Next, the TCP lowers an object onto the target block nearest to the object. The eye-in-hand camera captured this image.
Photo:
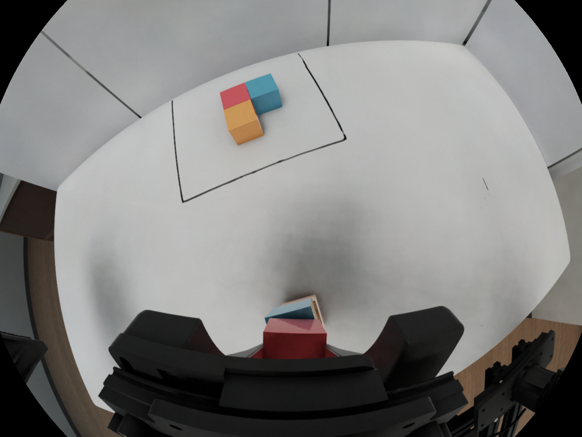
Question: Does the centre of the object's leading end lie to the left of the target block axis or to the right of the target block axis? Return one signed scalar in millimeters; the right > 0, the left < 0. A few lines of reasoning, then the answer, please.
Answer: Leading end at (293, 341), target block at (294, 334)
Gap along the axis ≈ 4.0 mm
Pushed straight on, it lands at (294, 340)
Its miss has a component of 1.6 px to the right
Scale that way ≈ 1.21 px/mm
Offset = 1.6 / 1.21 = 1.3 mm
Answer: 1.3
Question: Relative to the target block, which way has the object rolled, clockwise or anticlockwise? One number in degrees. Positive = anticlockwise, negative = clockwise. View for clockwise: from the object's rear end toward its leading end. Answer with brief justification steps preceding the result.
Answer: Across its leading end, its midline runs from (269, 340) to (318, 341)
Matched to the target block, that would run from (270, 347) to (317, 334)
So it's rolled about 18° clockwise
Answer: -18
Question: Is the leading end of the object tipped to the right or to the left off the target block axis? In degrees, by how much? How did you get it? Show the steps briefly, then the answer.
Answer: Leading end at (293, 341)
30 mm back along its center line: (293, 355)
If it were straight, that would be at (289, 356)
The difference has a component of 3.9 px to the right
At about 1.48 px/mm, that's 3.9 / 1.48 = 2.6 mm
Its rear end leans asin(2.6 / 30) = 5° that way, so its leading end points to the left
Answer: 5° left
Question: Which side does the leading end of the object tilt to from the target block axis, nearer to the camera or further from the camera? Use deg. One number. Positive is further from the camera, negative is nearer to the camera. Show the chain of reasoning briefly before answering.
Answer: Leading end at (293, 341)
30 mm back along its center line: (293, 355)
If it were straight, that would be at (289, 356)
The difference has a component of 2.2 px nearer to the camera
At about 1.25 px/mm, that's 2.2 / 1.25 = 1.8 mm
Its rear end leans asin(1.8 / 30) = 3° that way, so its leading end points further from the camera
Answer: 3
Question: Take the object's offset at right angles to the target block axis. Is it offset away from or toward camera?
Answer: Away
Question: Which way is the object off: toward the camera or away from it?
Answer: Away from the camera, 5.2 mm.
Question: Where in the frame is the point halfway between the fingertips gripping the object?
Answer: (291, 347)
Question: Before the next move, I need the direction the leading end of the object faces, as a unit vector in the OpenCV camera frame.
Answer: [0.01, 0.23, 0.97]
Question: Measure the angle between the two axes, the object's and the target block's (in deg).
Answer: 6
